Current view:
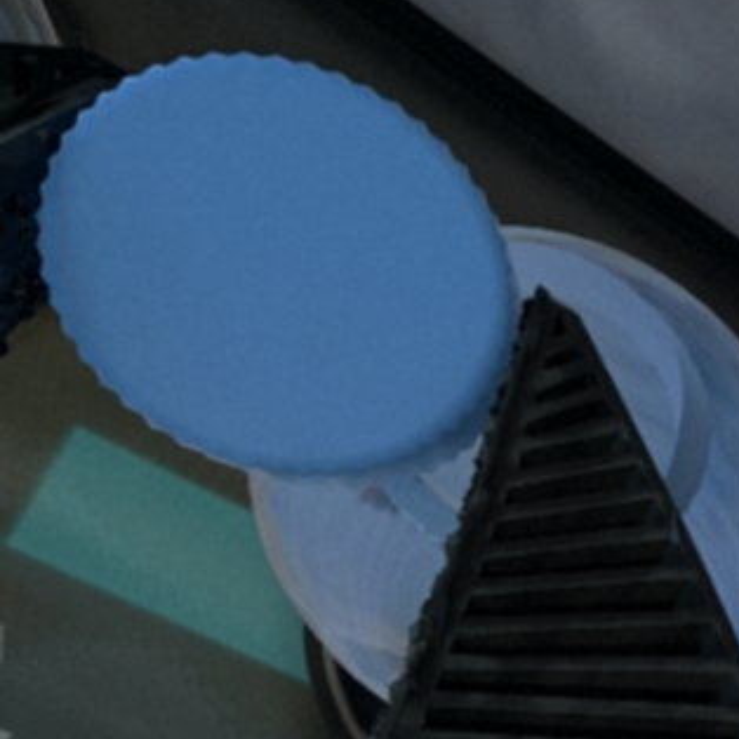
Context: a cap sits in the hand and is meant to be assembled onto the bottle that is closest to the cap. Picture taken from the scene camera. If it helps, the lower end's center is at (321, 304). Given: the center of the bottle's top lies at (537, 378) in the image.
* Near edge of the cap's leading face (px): (378, 489)
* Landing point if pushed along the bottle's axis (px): (334, 331)
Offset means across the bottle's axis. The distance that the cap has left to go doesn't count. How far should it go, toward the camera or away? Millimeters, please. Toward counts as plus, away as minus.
+5.9 mm
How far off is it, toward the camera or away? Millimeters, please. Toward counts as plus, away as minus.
-5.9 mm
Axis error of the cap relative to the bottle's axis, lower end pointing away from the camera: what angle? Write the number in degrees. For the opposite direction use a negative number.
10
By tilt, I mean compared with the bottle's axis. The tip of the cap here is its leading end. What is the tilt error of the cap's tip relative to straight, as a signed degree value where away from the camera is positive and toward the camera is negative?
+10°
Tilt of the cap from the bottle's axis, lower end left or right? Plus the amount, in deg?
Right, 4°
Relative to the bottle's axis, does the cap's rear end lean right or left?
Left
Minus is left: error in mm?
-14.9 mm
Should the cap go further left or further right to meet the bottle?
right
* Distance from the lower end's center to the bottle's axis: 16.1 mm
